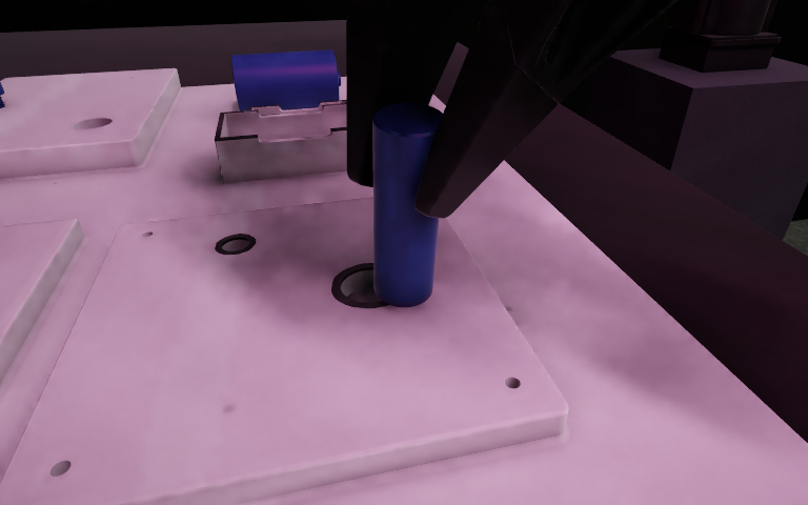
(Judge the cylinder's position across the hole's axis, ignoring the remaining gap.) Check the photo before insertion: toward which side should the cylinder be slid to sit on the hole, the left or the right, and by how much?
The left, 9 mm
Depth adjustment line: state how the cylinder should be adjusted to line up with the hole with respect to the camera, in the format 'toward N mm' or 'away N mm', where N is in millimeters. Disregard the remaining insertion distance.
away 5 mm
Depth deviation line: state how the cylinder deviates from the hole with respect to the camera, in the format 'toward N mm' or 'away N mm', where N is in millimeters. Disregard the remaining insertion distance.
toward 5 mm
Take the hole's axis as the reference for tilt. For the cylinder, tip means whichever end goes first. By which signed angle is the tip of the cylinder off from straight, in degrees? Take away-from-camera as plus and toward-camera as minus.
+8.1°
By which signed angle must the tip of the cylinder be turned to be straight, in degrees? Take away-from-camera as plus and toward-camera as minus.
-8.1°
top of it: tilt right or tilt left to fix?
left
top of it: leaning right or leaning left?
right
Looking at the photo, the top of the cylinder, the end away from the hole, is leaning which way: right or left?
right
